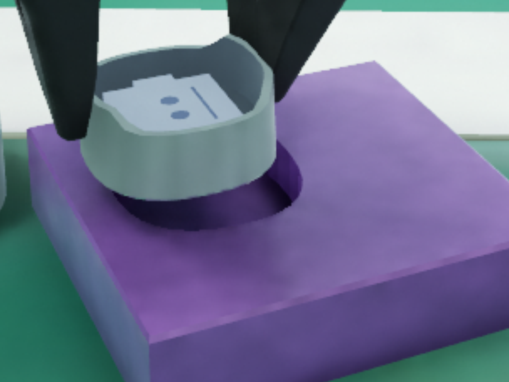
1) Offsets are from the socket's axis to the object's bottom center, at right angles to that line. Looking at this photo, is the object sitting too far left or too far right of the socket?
It's sitting too far left.
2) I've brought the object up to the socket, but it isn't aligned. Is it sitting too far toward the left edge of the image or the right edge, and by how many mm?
The left edge, 3.3 mm
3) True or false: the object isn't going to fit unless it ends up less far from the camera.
False
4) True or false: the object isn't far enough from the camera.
True
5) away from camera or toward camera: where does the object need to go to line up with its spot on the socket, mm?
away from camera, 2.5 mm
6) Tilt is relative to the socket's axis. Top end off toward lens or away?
away
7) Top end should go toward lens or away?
toward
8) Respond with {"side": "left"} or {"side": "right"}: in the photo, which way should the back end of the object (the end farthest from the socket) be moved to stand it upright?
{"side": "right"}
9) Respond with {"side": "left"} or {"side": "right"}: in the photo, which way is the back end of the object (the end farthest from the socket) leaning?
{"side": "left"}
